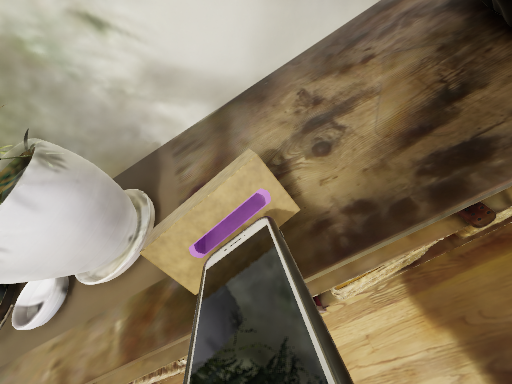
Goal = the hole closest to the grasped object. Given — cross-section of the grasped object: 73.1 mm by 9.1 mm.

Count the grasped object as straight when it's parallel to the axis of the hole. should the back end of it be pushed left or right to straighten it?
right
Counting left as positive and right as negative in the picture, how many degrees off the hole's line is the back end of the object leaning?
4°
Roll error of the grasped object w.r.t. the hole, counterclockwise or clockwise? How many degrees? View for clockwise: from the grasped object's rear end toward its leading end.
1° clockwise
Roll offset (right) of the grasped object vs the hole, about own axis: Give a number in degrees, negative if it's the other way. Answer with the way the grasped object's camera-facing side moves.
1
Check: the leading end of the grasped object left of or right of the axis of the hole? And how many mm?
4.1 mm right
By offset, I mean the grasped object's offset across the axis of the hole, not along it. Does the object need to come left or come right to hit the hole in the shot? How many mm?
Left, 4.1 mm
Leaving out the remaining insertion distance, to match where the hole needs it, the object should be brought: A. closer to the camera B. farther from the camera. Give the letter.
A
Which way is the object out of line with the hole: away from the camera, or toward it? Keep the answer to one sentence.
It is out of line away from the camera.
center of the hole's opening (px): (230, 224)
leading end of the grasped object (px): (238, 238)
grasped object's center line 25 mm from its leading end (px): (239, 255)
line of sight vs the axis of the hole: 27°
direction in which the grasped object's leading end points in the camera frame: [-0.12, -0.30, 0.94]
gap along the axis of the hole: 13.0 mm
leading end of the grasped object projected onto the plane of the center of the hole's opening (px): (236, 231)
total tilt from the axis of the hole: 5°
